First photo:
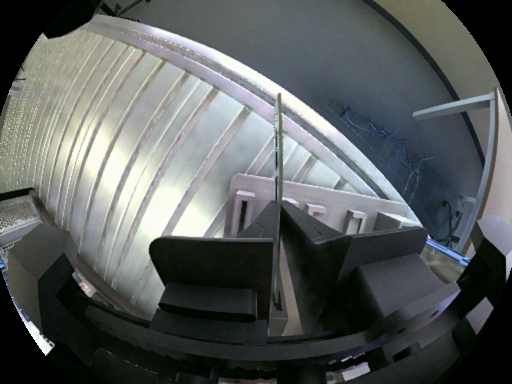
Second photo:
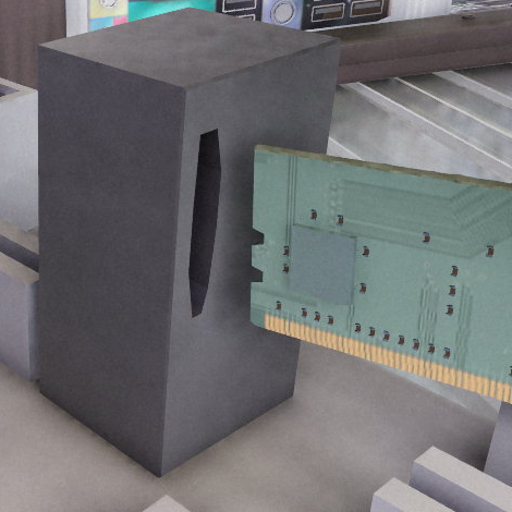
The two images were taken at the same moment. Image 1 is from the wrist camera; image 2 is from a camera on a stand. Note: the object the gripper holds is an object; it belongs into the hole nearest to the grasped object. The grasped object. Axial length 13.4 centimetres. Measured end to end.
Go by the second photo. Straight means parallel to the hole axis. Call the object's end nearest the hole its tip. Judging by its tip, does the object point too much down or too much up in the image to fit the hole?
down
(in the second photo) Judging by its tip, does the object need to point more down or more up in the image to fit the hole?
up
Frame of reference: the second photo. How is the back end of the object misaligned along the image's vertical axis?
Tilted up
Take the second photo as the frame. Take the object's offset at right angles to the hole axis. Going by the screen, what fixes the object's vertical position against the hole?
Bring it lower
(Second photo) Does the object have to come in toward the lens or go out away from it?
in
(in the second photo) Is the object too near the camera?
No
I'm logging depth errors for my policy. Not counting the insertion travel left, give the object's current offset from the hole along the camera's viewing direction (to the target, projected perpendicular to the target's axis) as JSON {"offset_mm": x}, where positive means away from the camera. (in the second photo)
{"offset_mm": 2.5}
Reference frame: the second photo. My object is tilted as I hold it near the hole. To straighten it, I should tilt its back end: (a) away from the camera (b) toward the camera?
b
